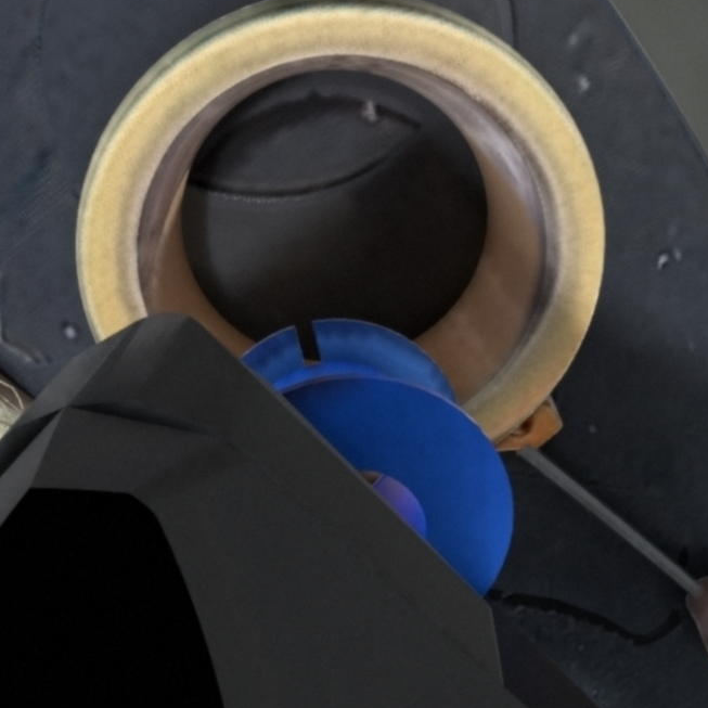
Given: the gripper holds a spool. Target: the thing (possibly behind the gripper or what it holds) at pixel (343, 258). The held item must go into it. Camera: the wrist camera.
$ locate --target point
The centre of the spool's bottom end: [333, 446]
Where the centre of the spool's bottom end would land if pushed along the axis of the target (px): [332, 420]
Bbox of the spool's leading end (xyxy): [204, 319, 461, 556]

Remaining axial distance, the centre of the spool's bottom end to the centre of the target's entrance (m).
Hard to tell when looking along the axis: about 0.0000 to 0.0150 m. A look from the side would settle it.
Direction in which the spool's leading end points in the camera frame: [-0.08, -0.42, 0.90]

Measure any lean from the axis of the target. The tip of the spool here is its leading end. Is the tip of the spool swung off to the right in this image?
No.

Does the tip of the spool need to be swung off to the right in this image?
Yes.

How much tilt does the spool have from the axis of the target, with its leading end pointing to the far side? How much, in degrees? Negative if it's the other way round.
3

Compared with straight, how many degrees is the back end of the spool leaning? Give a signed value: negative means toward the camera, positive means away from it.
-3°

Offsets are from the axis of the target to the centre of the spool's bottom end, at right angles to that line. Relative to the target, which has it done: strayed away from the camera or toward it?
away
